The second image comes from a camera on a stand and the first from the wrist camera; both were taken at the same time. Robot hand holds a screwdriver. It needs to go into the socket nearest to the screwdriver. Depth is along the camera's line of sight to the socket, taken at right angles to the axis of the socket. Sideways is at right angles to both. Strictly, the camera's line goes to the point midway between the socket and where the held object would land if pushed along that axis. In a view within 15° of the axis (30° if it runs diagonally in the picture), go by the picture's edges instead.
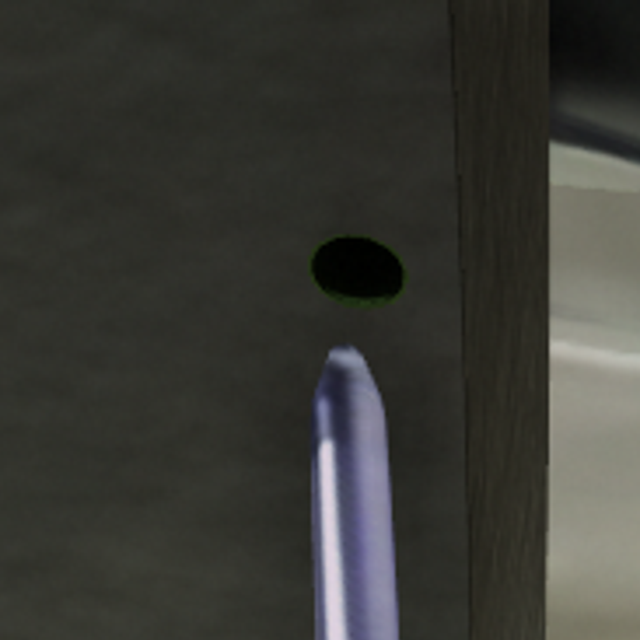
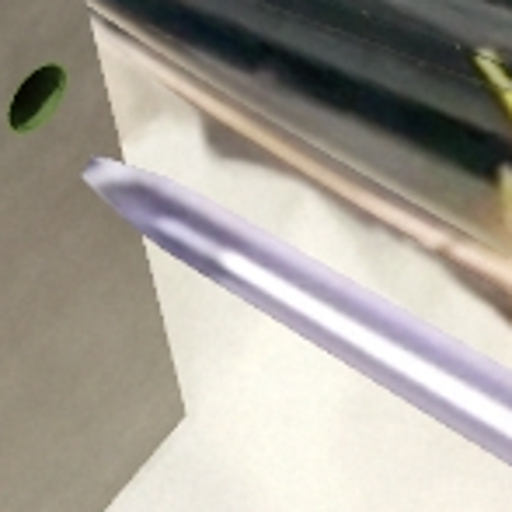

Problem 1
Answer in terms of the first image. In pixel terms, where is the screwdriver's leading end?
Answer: (344, 354)
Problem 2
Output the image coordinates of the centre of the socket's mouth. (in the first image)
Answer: (357, 271)
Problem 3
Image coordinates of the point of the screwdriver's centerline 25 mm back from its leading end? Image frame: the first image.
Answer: (356, 578)
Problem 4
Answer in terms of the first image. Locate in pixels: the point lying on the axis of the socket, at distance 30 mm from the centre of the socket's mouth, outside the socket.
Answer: (266, 492)
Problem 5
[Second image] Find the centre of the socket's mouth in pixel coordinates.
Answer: (37, 98)
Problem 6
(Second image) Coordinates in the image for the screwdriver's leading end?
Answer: (89, 166)
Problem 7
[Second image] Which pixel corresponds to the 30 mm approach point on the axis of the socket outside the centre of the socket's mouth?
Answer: (364, 367)
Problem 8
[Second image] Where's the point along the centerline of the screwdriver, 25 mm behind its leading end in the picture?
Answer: (400, 350)
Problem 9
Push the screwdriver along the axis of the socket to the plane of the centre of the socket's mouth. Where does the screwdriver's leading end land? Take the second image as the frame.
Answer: (46, 129)
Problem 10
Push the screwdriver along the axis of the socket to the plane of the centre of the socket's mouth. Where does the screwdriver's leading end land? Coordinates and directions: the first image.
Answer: (359, 319)
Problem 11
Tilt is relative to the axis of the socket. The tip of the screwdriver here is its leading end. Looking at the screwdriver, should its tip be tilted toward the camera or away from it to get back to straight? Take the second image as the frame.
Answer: away
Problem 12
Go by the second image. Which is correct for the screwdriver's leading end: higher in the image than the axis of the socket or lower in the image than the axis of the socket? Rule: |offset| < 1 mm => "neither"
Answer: Lower
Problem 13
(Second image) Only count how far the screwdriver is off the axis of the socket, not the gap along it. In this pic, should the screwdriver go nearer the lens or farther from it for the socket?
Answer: Nearer
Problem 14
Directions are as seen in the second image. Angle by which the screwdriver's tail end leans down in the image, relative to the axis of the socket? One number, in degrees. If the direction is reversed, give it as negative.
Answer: -9.8
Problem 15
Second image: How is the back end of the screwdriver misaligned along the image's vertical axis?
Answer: Tilted up
